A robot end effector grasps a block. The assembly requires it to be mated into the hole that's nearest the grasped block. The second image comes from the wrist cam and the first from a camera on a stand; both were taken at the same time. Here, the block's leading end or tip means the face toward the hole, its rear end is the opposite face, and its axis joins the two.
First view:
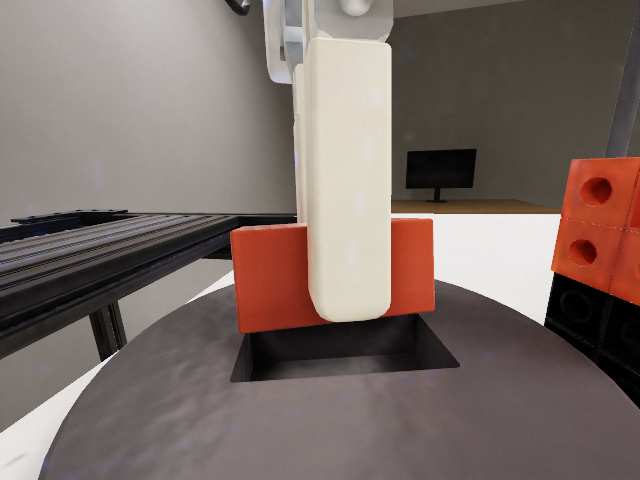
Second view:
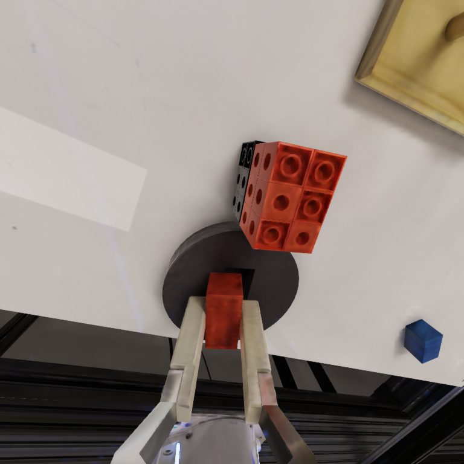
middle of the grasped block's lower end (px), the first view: [332, 307]
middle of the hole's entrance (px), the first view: [340, 340]
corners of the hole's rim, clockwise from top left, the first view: [249, 321], [417, 311], [462, 367], [227, 383]
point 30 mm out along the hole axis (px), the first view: [339, 248]
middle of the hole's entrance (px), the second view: [234, 294]
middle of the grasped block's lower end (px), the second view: [223, 298]
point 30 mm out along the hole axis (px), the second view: [240, 318]
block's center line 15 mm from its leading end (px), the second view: [223, 310]
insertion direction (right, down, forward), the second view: [-0.16, -0.39, 0.91]
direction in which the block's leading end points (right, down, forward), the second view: [-0.01, -0.38, 0.92]
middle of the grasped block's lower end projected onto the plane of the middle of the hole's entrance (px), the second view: [223, 294]
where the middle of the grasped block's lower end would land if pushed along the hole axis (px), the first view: [332, 321]

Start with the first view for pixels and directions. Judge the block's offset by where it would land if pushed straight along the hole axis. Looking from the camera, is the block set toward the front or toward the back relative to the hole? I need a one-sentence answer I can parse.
It is set toward the back.

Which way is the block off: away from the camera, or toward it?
away

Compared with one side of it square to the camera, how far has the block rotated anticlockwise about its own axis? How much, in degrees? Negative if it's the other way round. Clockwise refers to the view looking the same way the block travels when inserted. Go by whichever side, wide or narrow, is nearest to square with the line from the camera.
11.0

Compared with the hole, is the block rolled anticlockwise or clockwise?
anticlockwise

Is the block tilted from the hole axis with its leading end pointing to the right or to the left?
right

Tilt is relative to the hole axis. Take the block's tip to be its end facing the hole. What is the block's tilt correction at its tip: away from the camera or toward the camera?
The tip needs 8.7° away from the camera.

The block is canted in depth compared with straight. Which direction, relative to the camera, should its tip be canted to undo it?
Away from the camera
